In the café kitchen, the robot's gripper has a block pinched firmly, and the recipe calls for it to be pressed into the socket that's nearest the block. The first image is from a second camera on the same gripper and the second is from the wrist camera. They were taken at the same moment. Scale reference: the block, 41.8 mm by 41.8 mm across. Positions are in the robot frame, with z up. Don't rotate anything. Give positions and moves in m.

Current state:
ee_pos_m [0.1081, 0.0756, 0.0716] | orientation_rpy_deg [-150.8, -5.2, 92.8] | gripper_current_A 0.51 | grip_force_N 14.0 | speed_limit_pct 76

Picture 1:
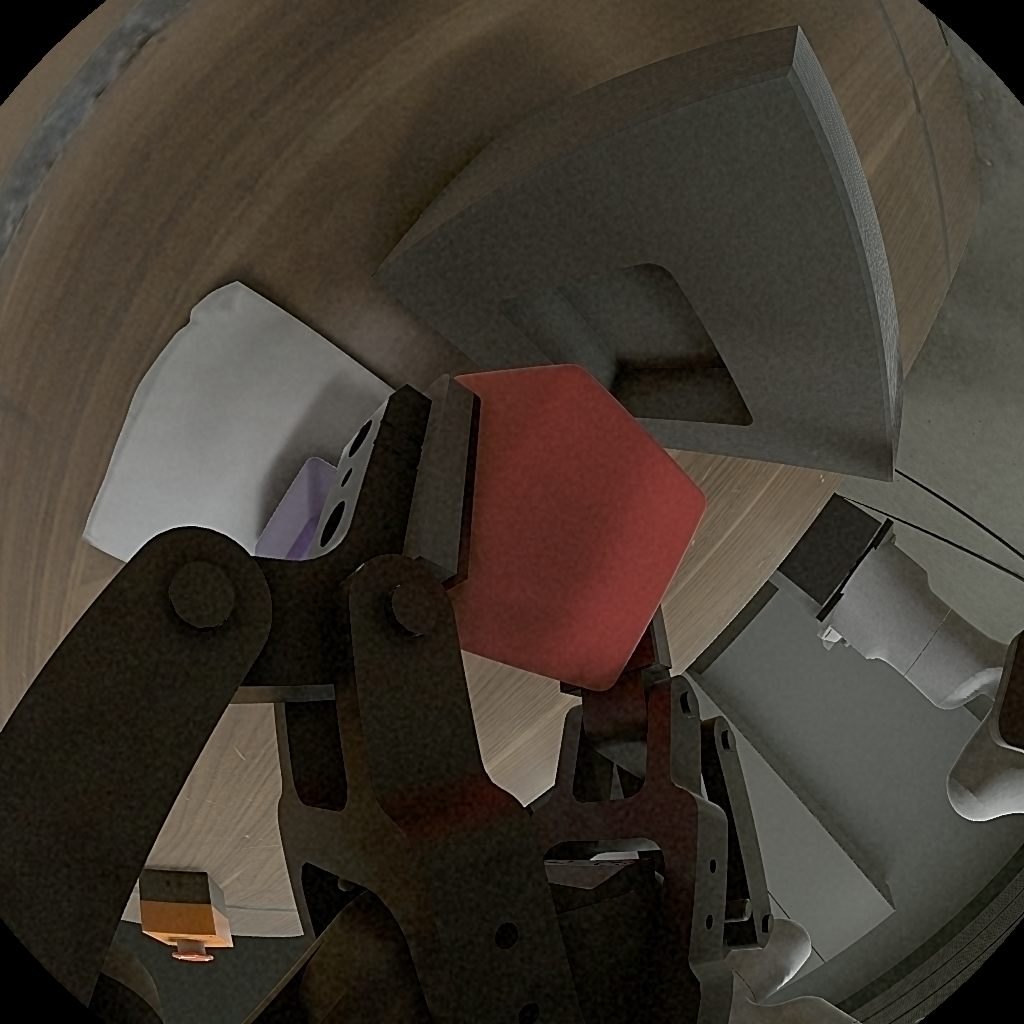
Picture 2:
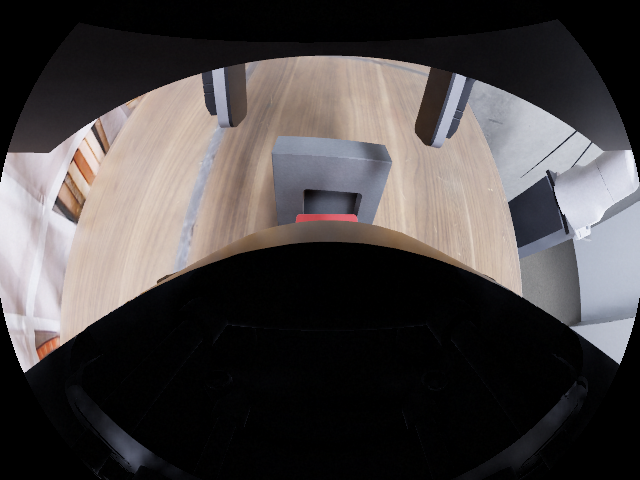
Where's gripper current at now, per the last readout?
0.51 A

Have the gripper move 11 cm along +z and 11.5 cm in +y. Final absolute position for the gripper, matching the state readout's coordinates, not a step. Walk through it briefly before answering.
Now at [0.1081, 0.0756, 0.0716]
Move by [0.0000, 0.1150, 0.1100]
x: 0.1081 + 0.0000 = 0.1081
y: 0.0756 + 0.1150 = 0.1906
z: 0.0716 + 0.1100 = 0.1816
So: [0.1081, 0.1906, 0.1816]
